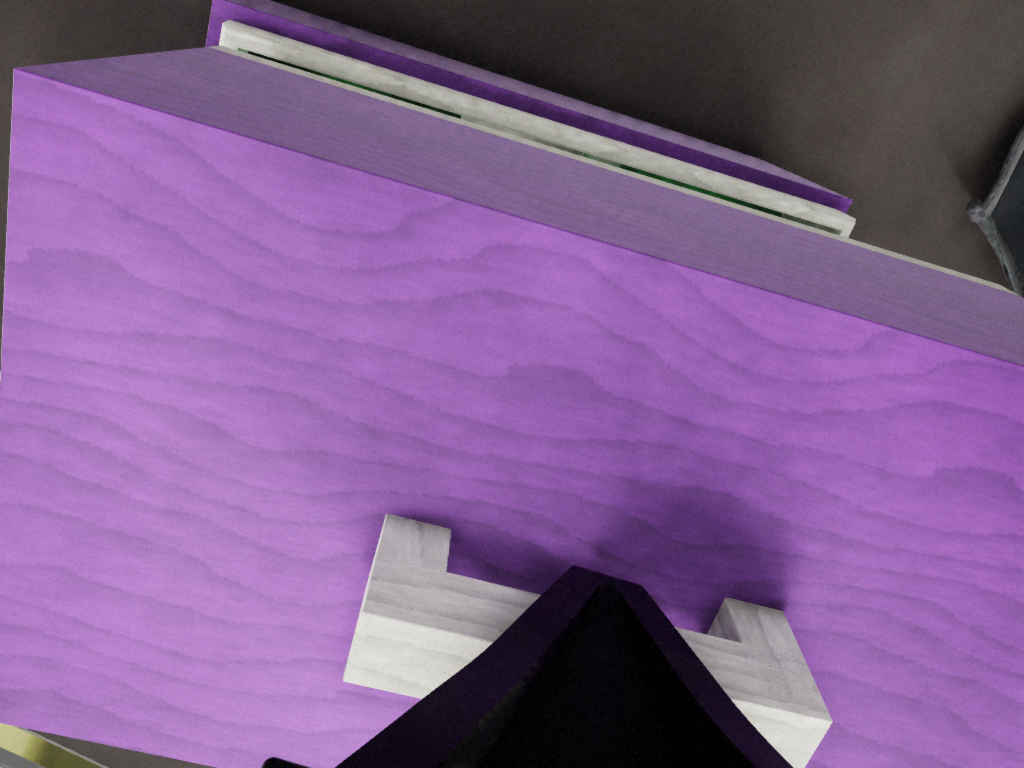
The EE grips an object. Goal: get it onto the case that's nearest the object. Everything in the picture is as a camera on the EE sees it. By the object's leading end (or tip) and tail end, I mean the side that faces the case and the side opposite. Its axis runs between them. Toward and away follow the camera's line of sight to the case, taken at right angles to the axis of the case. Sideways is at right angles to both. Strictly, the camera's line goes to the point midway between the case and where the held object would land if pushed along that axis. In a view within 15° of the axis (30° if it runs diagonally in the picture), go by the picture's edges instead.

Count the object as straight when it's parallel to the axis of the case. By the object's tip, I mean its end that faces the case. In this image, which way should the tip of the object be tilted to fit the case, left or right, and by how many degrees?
Left, 9 degrees
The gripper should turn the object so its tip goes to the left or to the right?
So the tip goes to the left.
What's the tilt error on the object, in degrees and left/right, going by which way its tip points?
9° right
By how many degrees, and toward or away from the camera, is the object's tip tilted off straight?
7 degrees, away from the camera.
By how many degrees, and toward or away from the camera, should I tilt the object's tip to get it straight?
7 degrees, toward the camera.
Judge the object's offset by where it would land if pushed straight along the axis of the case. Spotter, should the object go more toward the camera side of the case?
Yes
